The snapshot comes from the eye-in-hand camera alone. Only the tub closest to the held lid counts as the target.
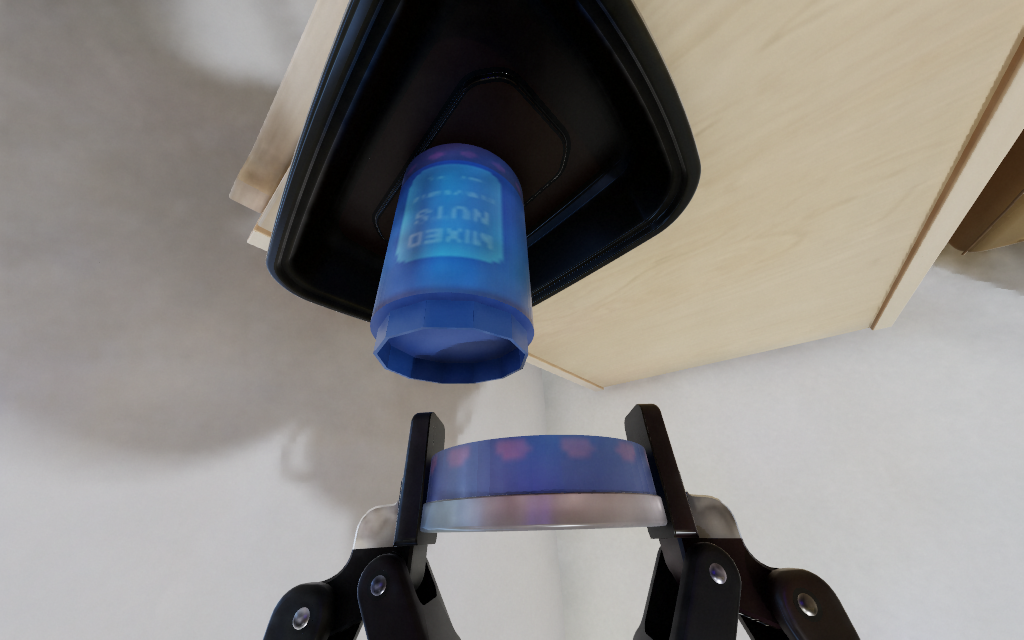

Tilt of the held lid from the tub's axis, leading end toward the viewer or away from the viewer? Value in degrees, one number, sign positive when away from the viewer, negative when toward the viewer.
5.4
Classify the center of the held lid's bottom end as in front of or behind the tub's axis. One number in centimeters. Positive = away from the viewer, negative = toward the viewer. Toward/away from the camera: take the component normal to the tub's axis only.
-0.97
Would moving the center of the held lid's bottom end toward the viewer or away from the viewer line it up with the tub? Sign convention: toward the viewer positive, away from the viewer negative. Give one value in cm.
-0.97
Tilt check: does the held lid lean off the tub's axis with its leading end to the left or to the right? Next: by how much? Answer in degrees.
right, 1.2°
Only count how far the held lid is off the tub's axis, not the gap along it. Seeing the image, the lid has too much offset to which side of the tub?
The right
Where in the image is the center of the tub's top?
(454, 362)
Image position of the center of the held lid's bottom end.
(536, 460)
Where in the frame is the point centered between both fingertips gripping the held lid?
(531, 394)
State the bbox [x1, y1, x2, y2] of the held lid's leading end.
[431, 434, 645, 474]
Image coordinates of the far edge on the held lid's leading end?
(526, 474)
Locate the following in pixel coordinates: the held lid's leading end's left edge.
(432, 461)
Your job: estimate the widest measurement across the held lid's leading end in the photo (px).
214 px
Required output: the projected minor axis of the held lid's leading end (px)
39 px
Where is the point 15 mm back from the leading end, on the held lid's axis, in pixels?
(539, 510)
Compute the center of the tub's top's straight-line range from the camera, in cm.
13.6 cm
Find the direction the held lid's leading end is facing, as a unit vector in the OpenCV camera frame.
[-0.02, -0.82, 0.57]
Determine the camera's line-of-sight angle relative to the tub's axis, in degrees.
68.9°
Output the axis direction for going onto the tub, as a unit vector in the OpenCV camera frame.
[-0.04, -0.87, 0.49]
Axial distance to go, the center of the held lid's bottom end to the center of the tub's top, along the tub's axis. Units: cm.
4.15 cm
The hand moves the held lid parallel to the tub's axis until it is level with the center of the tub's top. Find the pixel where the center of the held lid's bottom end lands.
(528, 352)
